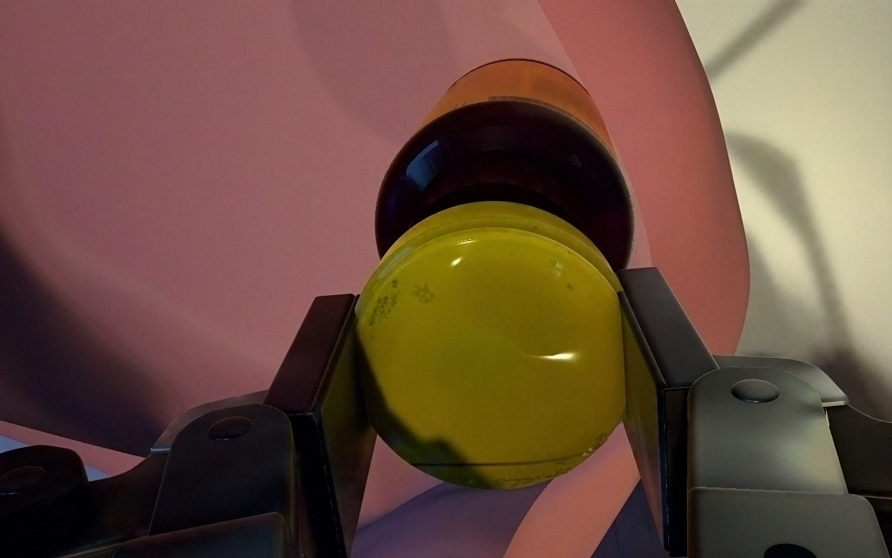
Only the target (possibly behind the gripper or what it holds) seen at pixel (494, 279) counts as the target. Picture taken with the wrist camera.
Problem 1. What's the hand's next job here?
Swing the held cap's tail end 2.9° left, pivoting on its leading end. Move the held cap 5.1 mm to the near side. Then guide it straight on.
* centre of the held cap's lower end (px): (492, 328)
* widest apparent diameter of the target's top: 201 px
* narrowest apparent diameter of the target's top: 186 px
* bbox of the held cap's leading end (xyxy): [362, 200, 625, 444]
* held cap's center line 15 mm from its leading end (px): (492, 371)
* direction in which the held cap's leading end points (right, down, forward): [0.06, -0.33, 0.94]
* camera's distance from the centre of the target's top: 13.3 cm
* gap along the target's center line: 7.6 mm
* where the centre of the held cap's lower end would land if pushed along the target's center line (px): (495, 309)
